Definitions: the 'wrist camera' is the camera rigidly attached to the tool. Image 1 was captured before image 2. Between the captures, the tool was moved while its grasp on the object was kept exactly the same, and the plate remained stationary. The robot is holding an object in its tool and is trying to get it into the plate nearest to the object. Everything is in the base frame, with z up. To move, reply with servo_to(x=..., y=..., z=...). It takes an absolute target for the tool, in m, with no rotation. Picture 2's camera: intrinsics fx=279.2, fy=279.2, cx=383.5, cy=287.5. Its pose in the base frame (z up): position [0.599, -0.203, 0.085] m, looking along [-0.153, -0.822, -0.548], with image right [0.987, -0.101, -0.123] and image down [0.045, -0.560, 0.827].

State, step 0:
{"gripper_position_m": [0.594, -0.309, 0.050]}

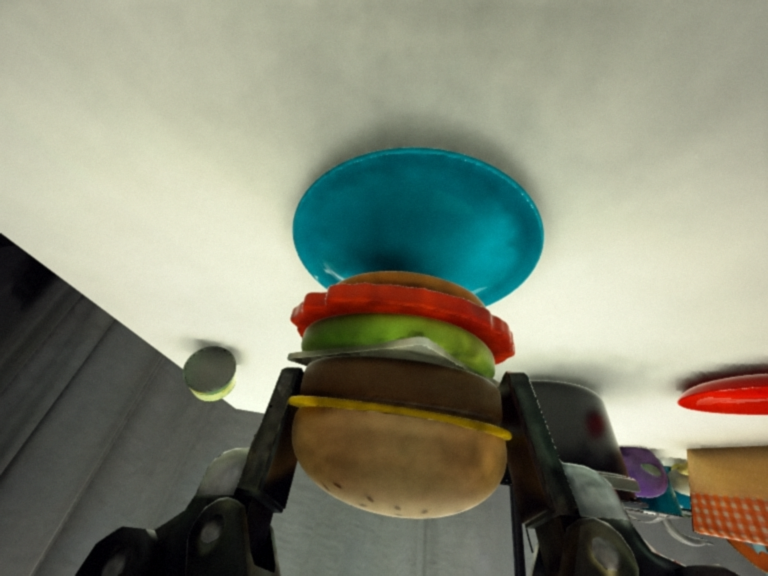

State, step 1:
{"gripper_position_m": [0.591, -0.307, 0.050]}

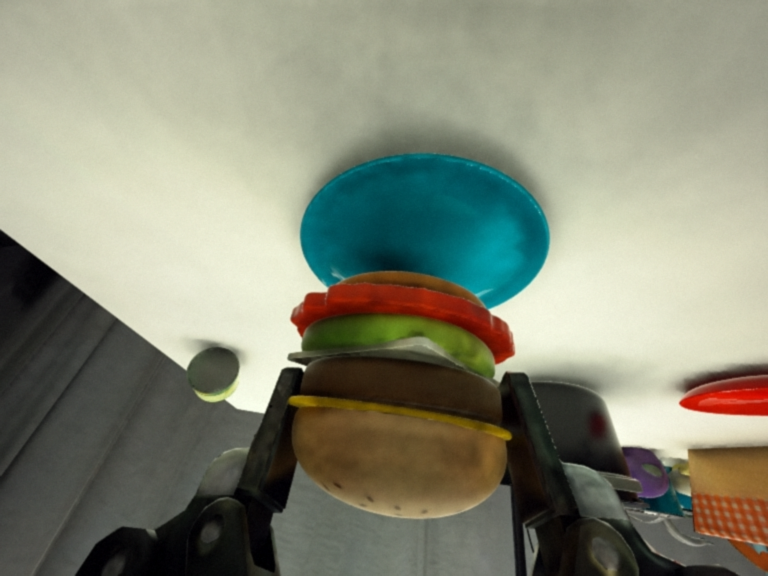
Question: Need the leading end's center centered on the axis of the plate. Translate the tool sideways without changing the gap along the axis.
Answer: servo_to(x=0.596, y=-0.303, z=0.050)
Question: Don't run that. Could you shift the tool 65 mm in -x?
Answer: servo_to(x=0.526, y=-0.307, z=0.050)
